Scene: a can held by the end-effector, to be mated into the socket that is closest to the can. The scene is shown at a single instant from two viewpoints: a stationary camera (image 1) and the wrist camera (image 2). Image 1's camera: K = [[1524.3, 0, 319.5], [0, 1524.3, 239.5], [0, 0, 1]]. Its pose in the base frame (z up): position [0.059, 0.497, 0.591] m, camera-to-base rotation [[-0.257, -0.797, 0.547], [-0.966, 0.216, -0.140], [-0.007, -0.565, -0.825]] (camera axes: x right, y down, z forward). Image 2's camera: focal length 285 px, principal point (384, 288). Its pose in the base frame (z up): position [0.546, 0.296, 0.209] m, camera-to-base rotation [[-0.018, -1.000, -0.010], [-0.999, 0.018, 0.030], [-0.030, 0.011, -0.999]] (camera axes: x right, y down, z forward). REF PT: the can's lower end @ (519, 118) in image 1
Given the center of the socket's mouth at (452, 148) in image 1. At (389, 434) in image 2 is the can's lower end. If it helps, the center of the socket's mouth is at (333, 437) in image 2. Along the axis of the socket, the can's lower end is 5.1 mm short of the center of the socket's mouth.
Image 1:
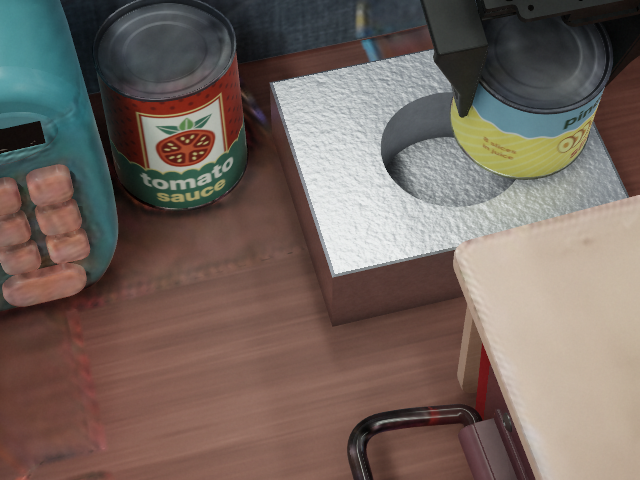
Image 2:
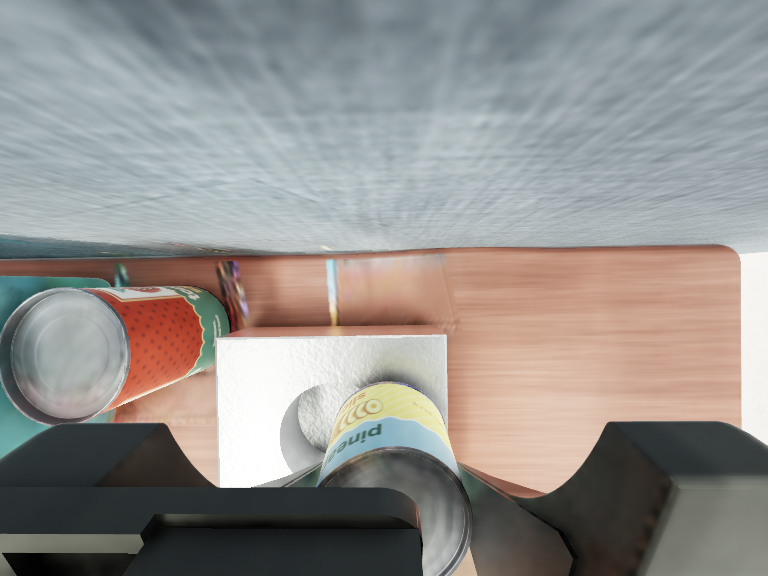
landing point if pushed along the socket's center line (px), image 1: (518, 125)
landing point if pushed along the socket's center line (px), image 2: (389, 429)
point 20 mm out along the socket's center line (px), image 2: (325, 457)
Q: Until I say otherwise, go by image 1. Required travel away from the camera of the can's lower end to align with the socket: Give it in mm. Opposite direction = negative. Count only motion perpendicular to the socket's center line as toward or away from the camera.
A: -17.6
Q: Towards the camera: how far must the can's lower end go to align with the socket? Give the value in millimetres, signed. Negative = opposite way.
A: 17.6
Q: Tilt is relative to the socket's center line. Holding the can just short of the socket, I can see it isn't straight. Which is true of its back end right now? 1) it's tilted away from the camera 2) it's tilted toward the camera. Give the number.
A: 2
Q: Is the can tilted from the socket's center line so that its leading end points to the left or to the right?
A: left
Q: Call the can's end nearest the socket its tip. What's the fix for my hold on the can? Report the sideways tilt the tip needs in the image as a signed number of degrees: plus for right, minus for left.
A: 3.2°
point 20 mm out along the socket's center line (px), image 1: (455, 120)
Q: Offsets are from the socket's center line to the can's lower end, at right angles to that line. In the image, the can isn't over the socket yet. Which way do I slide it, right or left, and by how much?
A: Left, 28.5 mm
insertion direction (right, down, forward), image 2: [0.03, -0.01, 1.00]
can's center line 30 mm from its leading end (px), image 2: (389, 475)
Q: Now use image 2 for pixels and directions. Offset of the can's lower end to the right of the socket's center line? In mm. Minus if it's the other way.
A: 31.4
